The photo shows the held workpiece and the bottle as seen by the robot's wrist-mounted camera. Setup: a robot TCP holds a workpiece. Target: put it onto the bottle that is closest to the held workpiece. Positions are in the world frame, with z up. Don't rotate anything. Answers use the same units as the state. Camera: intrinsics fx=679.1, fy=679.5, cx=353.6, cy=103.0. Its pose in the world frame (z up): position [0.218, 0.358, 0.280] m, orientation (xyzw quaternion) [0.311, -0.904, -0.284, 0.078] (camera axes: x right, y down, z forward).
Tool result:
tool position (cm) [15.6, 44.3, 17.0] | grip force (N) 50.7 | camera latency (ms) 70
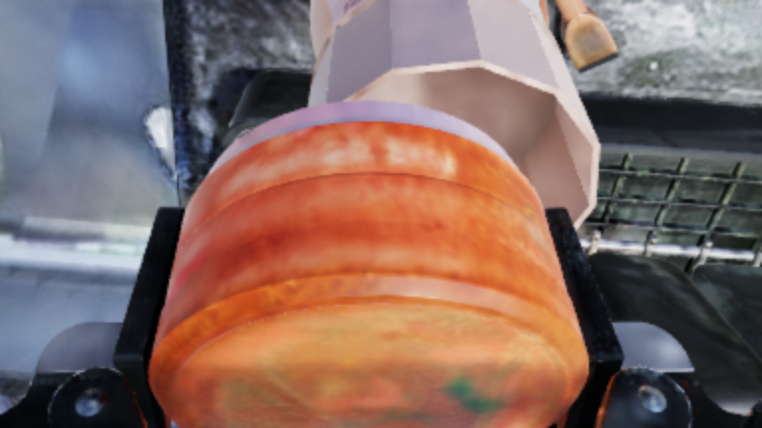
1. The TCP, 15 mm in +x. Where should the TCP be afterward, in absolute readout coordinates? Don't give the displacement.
[17.1, 44.3, 17.0]
